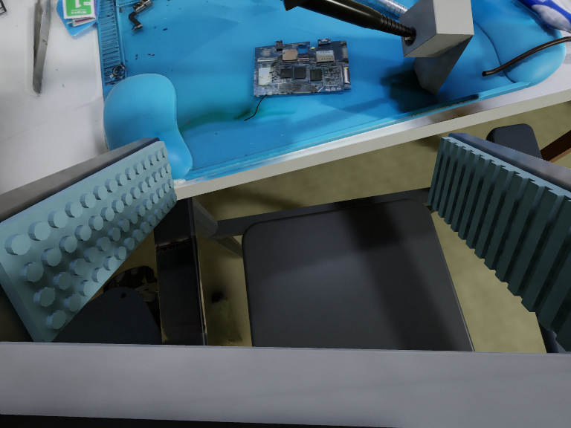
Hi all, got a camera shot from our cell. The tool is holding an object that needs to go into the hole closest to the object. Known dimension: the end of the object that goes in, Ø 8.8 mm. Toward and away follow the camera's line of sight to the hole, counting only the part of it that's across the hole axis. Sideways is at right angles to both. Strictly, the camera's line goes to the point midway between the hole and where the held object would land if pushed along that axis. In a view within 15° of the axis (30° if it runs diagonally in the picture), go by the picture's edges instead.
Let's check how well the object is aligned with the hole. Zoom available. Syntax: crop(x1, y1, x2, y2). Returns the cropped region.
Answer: crop(350, 0, 450, 100)
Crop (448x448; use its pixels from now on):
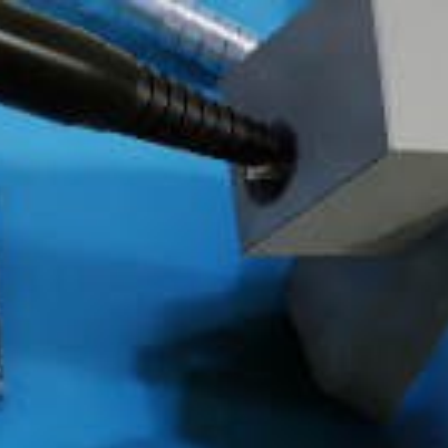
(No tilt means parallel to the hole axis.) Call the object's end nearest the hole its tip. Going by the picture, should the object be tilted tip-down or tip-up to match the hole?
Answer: tip-up
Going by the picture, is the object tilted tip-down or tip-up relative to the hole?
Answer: tip-down
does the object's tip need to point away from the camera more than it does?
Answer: no
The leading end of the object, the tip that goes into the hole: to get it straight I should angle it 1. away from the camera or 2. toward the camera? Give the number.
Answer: 2
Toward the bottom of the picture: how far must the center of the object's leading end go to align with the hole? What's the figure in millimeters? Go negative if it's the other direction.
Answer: 2.3
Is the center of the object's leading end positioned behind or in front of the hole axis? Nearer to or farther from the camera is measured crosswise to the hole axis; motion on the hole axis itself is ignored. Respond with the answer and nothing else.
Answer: in front
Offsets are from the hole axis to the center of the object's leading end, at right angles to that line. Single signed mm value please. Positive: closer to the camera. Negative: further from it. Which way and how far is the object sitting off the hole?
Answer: 1.3
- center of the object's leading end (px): [264, 149]
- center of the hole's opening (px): [270, 164]
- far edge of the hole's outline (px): [248, 164]
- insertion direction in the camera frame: [0.93, -0.17, 0.32]
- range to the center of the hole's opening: 28.0 cm
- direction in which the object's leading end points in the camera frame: [0.87, -0.06, 0.50]
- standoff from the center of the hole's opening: 3.1 mm
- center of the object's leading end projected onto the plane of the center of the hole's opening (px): [279, 149]
